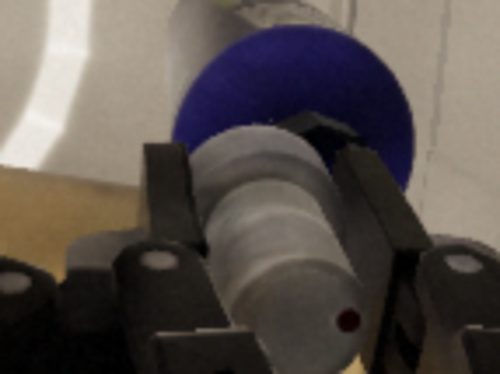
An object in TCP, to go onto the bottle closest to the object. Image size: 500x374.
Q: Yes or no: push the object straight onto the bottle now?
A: No. Move the object 15.0 mm to the right. Then push it straight on.
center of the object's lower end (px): (252, 204)
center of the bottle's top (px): (321, 185)
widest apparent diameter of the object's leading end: 164 px
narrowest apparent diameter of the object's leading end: 152 px
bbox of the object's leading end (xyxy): [170, 124, 332, 280]
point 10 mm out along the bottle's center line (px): (334, 201)
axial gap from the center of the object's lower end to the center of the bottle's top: 12.0 mm
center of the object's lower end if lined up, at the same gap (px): (337, 205)
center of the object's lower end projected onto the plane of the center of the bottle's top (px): (240, 184)
